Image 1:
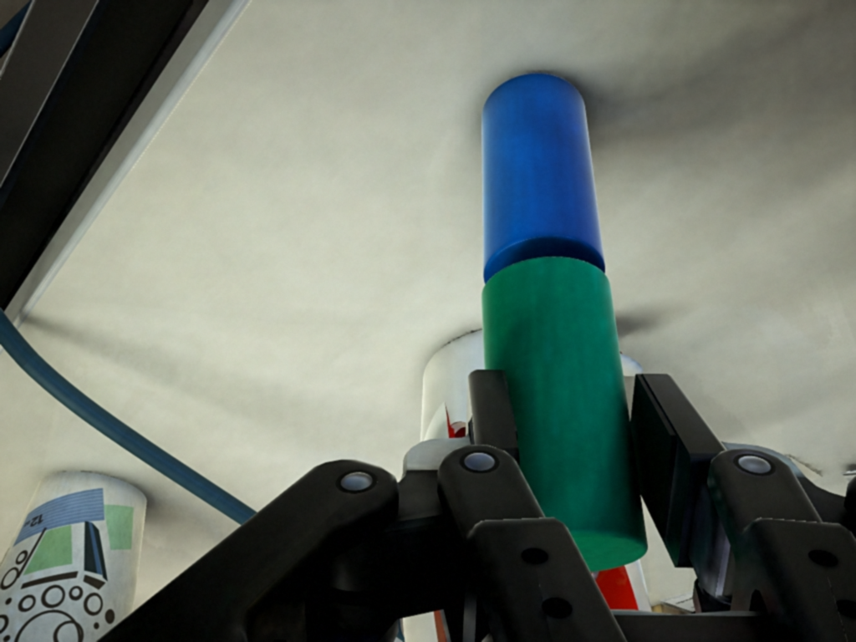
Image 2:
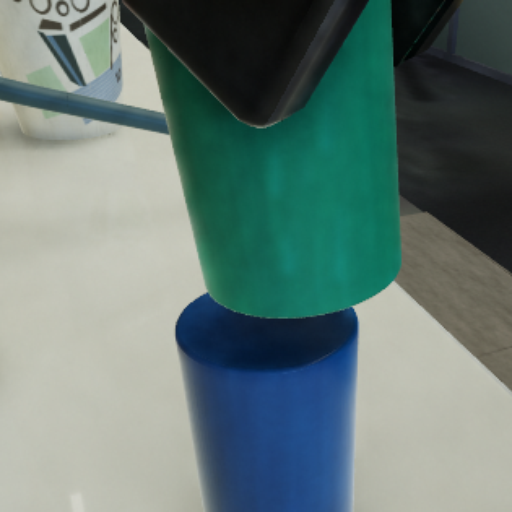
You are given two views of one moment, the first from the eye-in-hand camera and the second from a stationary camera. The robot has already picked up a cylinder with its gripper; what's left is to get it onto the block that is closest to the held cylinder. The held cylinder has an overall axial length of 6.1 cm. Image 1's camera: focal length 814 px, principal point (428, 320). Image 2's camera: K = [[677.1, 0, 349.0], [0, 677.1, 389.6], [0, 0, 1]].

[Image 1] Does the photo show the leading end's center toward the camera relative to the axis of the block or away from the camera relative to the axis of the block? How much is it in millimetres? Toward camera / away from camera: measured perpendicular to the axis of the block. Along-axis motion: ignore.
6 mm toward
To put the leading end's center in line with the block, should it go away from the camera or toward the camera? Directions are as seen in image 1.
Away
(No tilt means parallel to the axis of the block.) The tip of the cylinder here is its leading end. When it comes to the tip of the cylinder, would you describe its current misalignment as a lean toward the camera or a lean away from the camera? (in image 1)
Toward
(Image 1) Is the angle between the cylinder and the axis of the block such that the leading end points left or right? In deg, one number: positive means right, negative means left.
-1
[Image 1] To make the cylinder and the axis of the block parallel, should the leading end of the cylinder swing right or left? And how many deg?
1 deg right
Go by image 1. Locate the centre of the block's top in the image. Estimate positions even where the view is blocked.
(544, 277)
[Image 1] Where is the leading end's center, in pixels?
(545, 292)
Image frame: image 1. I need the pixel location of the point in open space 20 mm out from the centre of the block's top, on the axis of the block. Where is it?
(548, 344)
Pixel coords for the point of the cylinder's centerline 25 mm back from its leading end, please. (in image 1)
(554, 389)
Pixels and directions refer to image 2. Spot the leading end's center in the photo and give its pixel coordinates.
(303, 270)
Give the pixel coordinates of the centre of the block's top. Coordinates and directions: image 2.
(267, 319)
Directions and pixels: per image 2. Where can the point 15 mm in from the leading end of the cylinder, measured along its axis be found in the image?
(290, 172)
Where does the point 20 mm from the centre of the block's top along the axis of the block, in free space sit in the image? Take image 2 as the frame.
(259, 199)
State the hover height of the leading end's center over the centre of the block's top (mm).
10
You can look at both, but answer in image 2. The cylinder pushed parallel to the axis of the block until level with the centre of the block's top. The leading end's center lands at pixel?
(305, 326)
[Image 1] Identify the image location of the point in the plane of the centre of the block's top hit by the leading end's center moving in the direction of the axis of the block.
(542, 260)
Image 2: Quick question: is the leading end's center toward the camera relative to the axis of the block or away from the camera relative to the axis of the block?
Toward
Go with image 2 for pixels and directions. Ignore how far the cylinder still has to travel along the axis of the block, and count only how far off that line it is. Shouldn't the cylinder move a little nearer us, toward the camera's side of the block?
No
